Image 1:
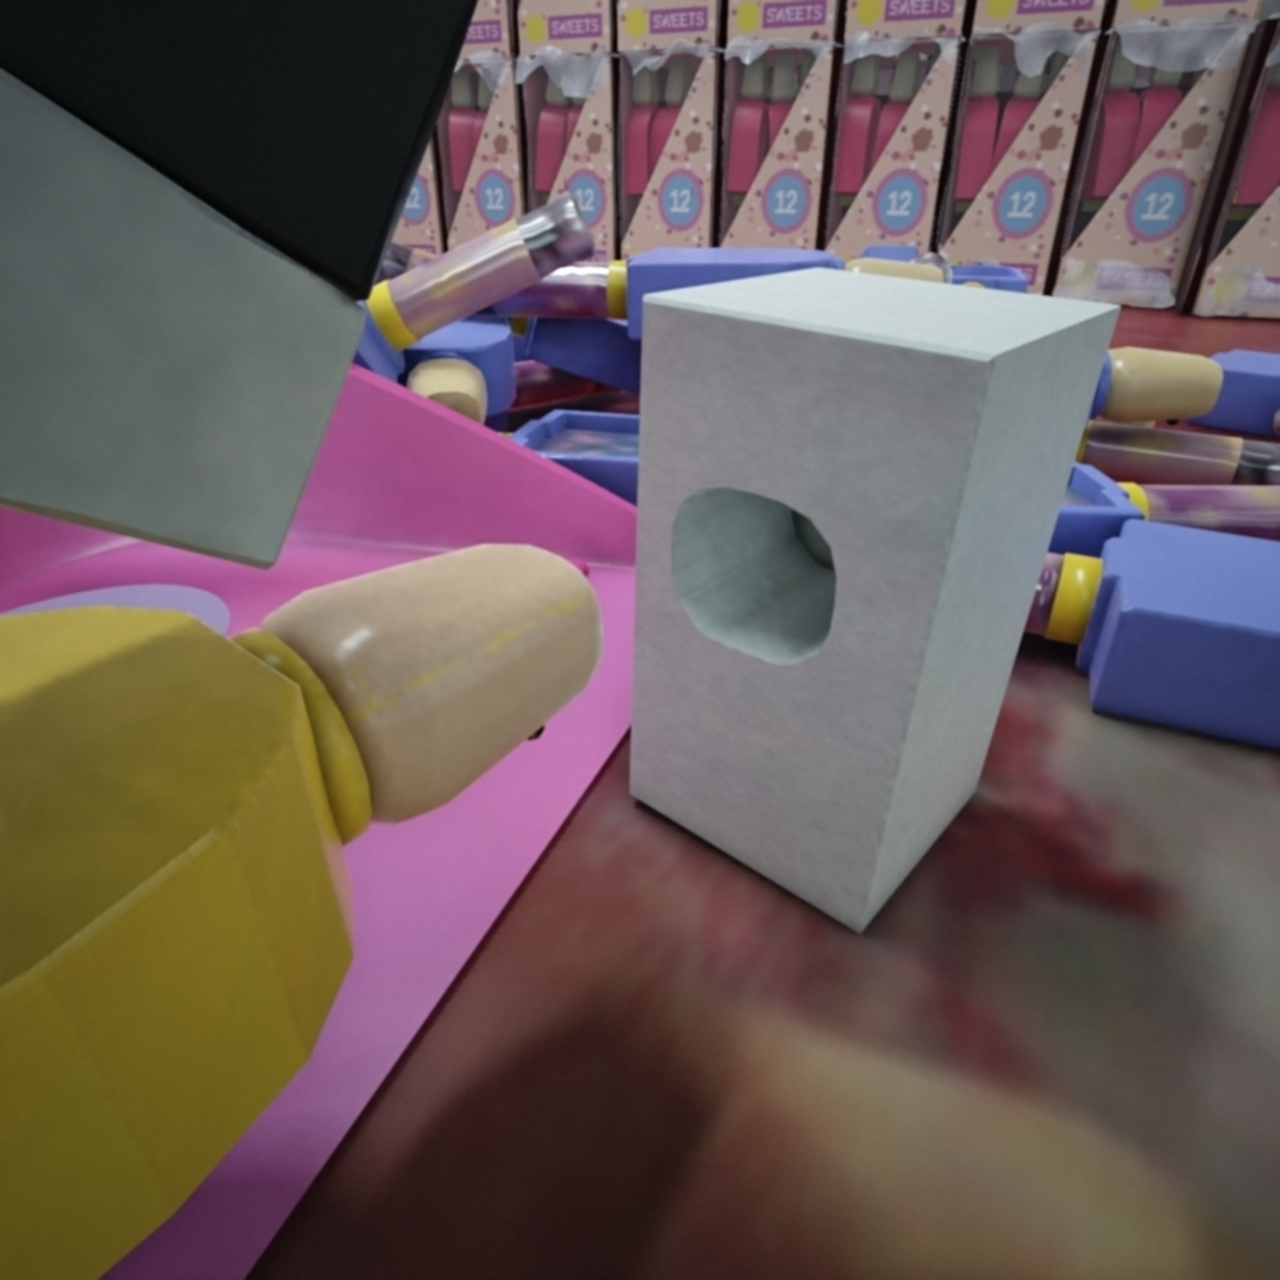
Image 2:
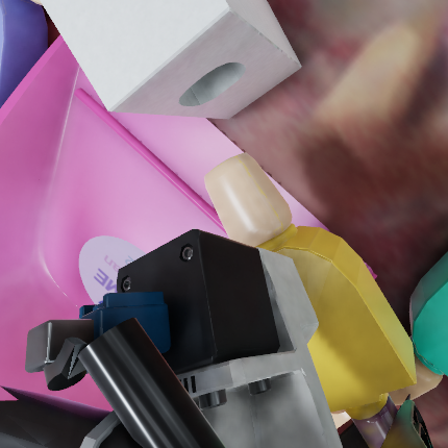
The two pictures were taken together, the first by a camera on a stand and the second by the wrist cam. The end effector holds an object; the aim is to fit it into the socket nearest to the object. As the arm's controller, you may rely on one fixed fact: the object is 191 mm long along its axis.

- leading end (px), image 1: [555, 606]
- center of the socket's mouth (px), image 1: [747, 576]
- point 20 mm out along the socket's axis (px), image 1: [657, 626]
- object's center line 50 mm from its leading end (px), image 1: [161, 807]
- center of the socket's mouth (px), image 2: [212, 85]
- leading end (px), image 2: [224, 162]
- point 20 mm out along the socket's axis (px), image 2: [239, 132]
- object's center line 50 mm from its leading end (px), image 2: [286, 265]
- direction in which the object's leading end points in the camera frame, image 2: [-0.50, -0.85, -0.14]
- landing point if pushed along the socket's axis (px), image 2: [189, 102]
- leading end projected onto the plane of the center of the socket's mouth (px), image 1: [683, 545]
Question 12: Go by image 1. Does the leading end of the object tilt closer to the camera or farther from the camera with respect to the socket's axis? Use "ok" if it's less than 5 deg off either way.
ok
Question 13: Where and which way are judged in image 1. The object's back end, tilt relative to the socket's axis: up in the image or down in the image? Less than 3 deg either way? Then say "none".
none
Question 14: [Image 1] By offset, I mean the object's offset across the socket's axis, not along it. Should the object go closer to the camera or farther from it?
Closer
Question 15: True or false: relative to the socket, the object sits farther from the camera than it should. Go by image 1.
True
